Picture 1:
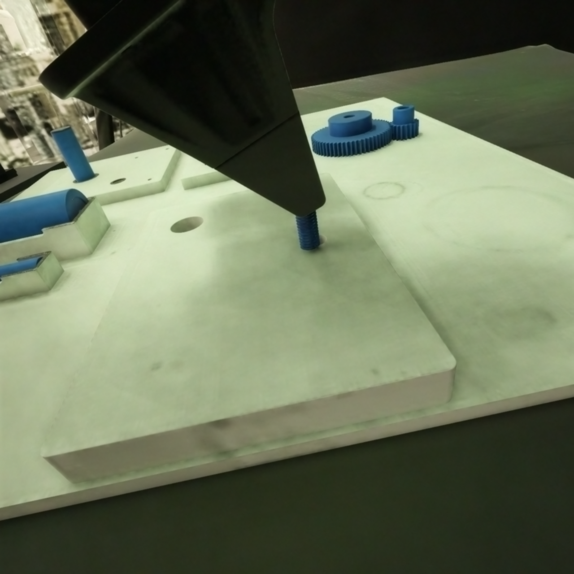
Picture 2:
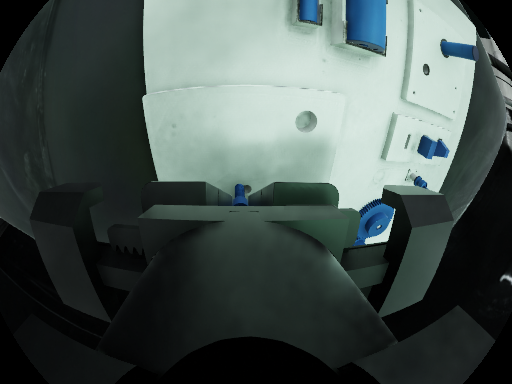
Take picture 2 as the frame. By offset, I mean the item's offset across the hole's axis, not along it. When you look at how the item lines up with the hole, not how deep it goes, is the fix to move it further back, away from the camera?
Yes

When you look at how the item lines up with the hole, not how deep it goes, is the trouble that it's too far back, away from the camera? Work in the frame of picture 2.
No

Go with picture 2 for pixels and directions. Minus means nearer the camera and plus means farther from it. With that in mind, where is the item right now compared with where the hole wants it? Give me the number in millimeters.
-3 mm

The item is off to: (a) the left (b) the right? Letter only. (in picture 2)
a

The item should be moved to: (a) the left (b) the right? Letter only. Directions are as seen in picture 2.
b
